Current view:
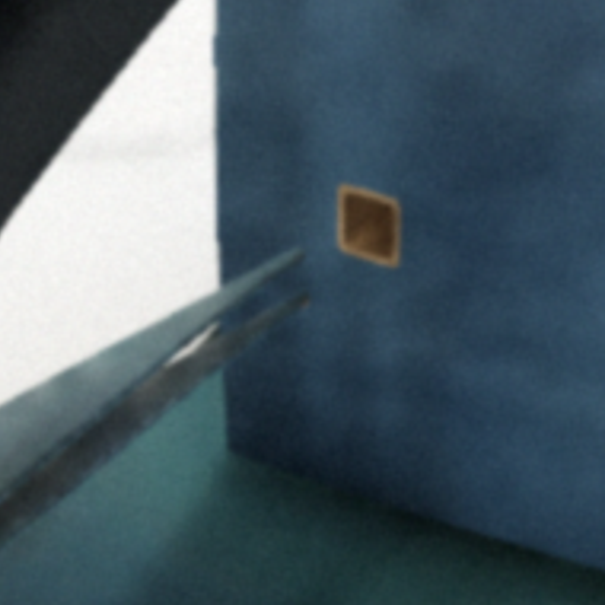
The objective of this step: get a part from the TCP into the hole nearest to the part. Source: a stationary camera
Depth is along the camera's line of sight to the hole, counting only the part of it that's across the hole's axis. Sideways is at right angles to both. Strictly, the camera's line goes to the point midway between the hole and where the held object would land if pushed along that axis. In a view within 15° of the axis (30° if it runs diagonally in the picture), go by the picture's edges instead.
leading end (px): (303, 274)
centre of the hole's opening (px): (368, 225)
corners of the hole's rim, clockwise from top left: (344, 190), (394, 203), (393, 260), (343, 247)

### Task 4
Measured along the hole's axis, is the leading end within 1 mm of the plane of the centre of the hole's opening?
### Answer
no
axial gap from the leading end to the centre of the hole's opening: 10.7 mm
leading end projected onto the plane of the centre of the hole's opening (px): (364, 226)

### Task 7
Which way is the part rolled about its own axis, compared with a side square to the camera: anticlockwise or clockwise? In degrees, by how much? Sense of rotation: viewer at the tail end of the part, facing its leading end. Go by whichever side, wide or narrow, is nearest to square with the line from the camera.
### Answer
31° clockwise

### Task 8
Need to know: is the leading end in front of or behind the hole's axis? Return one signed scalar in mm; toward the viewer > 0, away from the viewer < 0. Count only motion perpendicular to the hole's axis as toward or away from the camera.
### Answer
-0.4

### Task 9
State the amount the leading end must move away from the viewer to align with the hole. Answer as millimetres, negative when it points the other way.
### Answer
-0.4

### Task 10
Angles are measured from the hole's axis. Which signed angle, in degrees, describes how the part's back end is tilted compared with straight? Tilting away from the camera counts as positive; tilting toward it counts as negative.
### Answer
-4°

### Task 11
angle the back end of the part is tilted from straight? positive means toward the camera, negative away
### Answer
+4°

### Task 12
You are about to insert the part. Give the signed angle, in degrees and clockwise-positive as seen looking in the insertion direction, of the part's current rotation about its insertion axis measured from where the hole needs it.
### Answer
-9°

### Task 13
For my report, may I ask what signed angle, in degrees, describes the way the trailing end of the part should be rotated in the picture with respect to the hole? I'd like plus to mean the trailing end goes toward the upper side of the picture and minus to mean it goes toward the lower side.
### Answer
-4°
